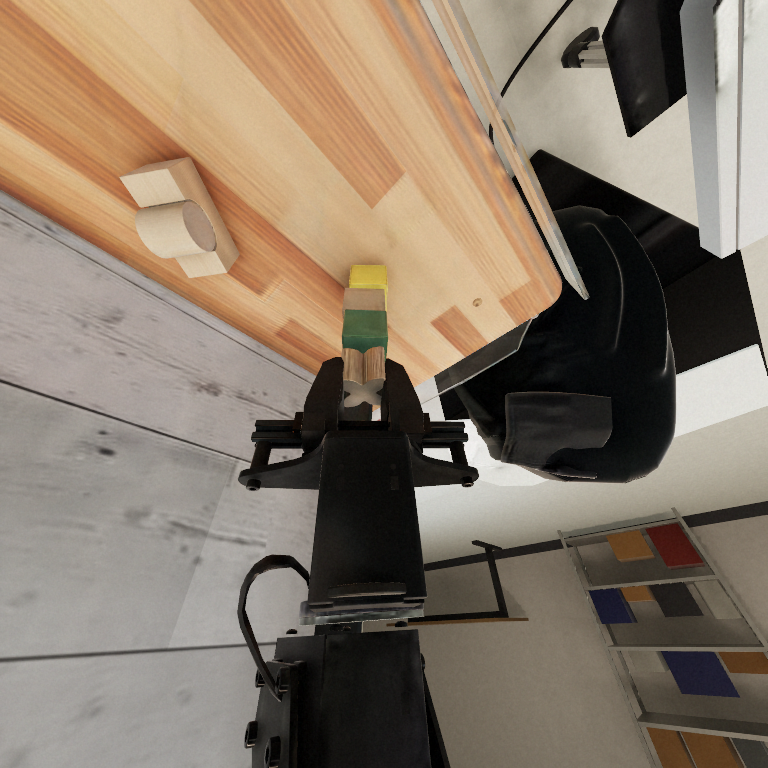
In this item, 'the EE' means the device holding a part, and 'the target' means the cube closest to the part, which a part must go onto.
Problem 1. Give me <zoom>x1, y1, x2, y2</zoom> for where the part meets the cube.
<zoom>300, 300, 420, 420</zoom>
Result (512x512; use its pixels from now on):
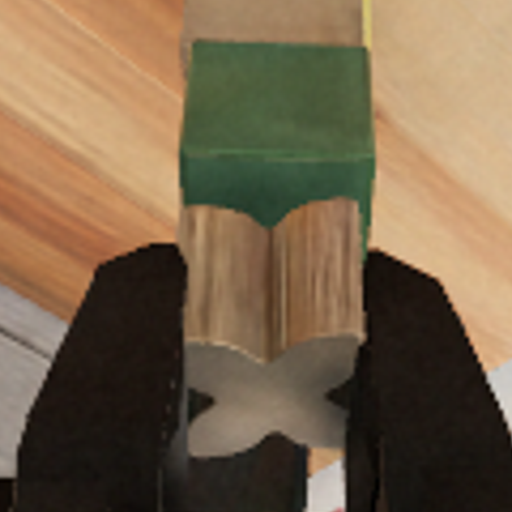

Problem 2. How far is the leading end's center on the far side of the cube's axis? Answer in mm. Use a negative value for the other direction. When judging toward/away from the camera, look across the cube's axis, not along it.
-5.6

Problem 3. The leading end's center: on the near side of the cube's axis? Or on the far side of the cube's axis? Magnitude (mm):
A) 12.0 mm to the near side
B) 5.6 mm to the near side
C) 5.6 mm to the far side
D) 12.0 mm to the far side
B

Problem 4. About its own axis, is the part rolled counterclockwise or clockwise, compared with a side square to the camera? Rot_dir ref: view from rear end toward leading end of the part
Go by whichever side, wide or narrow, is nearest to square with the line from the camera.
Counterclockwise

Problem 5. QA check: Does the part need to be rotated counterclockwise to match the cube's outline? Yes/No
No

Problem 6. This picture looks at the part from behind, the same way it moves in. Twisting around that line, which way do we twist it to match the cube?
Clockwise.

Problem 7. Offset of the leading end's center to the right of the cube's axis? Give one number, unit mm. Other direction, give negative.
-0.3

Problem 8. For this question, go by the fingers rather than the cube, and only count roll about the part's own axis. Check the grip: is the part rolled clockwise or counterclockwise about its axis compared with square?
Counterclockwise

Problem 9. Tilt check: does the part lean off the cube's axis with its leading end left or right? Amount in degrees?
0°
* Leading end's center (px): [274, 264]
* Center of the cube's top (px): [276, 229]
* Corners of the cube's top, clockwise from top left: [176, 151], [378, 157], [364, 298], [185, 294]
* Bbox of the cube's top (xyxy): [176, 151, 378, 298]
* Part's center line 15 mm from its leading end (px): [272, 344]
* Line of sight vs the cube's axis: 43°
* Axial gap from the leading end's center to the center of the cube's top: 13.2 mm
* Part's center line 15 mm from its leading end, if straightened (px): [271, 343]
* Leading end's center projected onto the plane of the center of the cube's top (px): [275, 201]
